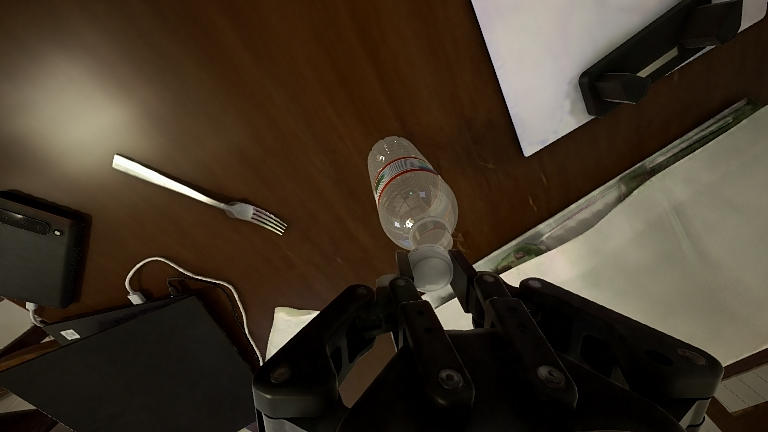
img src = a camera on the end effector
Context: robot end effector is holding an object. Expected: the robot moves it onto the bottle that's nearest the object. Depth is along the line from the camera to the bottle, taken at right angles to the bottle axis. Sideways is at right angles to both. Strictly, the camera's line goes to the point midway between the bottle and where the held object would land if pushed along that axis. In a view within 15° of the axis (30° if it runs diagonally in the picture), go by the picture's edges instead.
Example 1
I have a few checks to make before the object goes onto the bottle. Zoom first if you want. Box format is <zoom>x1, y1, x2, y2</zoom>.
<zoom>370, 220, 480, 330</zoom>
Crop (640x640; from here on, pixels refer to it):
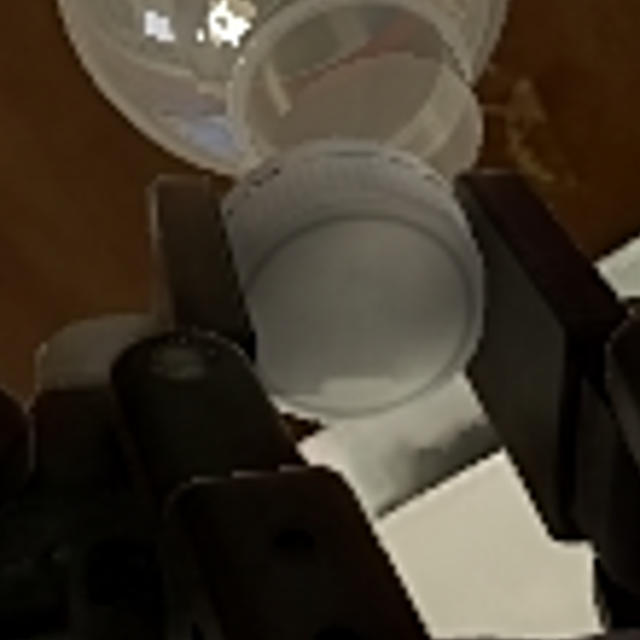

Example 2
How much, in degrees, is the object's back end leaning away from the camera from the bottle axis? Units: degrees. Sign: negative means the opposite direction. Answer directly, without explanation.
-9.0

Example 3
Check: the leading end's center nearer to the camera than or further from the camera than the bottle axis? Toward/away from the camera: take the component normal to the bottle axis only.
further

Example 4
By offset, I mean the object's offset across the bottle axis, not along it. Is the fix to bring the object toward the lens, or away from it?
Toward the lens, 3 mm.

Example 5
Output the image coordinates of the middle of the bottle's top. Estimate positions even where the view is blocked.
(376, 147)

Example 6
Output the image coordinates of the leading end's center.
(334, 255)

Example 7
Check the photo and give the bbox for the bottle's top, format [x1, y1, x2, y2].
[269, 53, 482, 235]

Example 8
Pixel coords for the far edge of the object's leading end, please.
(381, 357)

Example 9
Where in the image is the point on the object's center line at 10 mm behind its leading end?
(352, 307)

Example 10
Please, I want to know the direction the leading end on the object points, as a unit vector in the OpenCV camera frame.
[-0.03, -0.36, 0.93]

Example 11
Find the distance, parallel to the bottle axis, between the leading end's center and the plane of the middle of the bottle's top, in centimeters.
1.0 cm

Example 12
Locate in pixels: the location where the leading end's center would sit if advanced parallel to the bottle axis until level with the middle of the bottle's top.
(310, 198)

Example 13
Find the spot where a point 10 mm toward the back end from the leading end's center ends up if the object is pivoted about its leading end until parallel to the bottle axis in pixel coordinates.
(360, 317)
